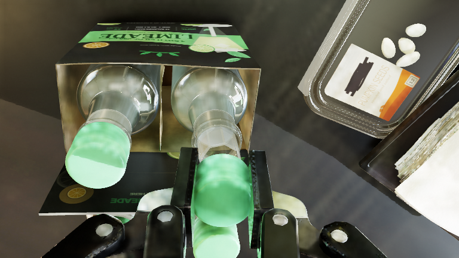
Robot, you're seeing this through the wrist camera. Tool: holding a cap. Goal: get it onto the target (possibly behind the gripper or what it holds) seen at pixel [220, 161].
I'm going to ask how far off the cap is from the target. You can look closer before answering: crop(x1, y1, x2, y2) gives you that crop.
crop(170, 110, 270, 210)
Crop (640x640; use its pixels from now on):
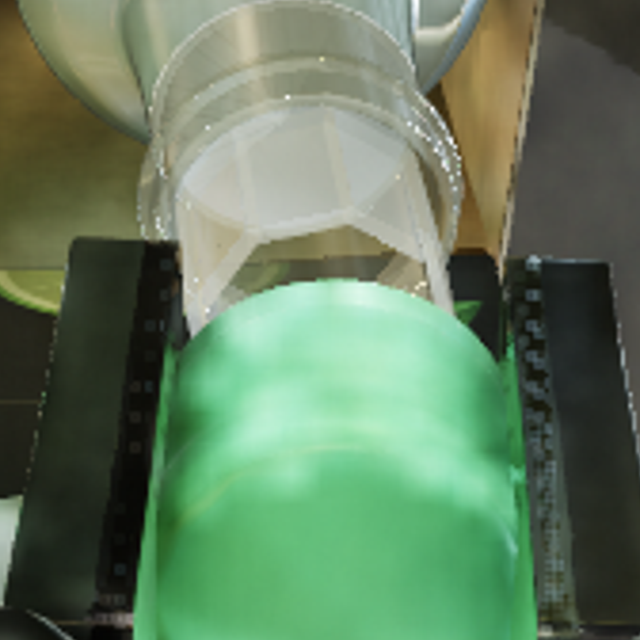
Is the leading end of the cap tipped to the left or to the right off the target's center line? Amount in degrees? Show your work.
Leading end at x=334, y=430
10 mm back along its center line: x=334, y=520
If it were straight, that would be at x=350, y=521
The difference has a component of 15.2 px to the left
At about 15.17 px/mm, that's 15.2 / 15.17 = 1.0 mm
Its rear end leans asin(1.0 / 10) = 6° that way, so its leading end points to the right
Final answer: Right, 6 degrees
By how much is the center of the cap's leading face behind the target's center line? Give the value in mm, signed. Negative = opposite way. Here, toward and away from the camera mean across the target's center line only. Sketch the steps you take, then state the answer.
Leading end at x=334, y=430, target at x=324, y=326
Gap along the axis ≈ 8.8 mm
Pushed straight on, it lands at x=321, y=357
Its miss has a component of 30.4 px away from the viewer
Scale that way ≈ 11.26 px/mm
Offset = 30.4 / 11.26 = 2.7 mm
Final answer: 2.7
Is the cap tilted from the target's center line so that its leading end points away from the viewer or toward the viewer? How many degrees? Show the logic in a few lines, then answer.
If it were straight, the cap would be seen about 37° from end-on
It's seen about 36° from end-on
Its rear end leans 37 - 36 = 1° toward the viewer, so its leading end points away from the viewer
Final answer: Away, 1 degree
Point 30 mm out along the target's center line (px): x=374, y=602
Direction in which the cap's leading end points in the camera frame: [-0.02, -0.47, 0.88]
